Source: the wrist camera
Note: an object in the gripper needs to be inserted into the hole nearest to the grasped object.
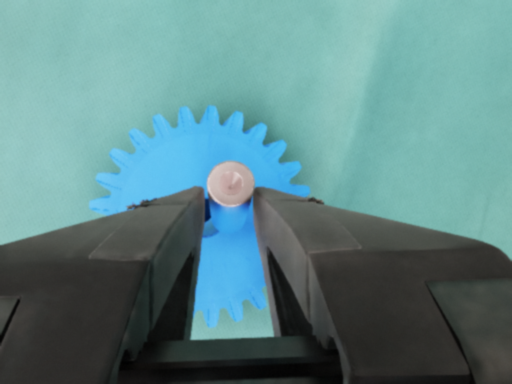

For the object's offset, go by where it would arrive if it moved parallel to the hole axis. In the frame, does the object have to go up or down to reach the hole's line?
It has to go down in the frame.
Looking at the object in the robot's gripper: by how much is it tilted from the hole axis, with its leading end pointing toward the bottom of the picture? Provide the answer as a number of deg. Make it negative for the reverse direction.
15
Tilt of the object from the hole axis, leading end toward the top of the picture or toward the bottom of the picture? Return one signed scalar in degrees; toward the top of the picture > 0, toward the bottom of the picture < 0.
-15
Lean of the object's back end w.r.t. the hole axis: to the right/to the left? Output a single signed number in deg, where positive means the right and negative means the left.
-5
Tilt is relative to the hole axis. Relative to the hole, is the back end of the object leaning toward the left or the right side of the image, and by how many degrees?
Toward the left side, 5 degrees
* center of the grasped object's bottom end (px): (228, 216)
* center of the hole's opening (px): (205, 217)
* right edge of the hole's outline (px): (223, 217)
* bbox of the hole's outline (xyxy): [186, 198, 223, 236]
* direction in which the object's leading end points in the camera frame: [-0.07, 0.22, 0.97]
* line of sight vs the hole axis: 6°
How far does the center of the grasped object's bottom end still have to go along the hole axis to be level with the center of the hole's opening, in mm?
Unclear when looking along the axis: roughly 1 to 20 mm. A look from the side would settle it.
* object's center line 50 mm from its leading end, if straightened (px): (250, 234)
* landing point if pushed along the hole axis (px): (226, 214)
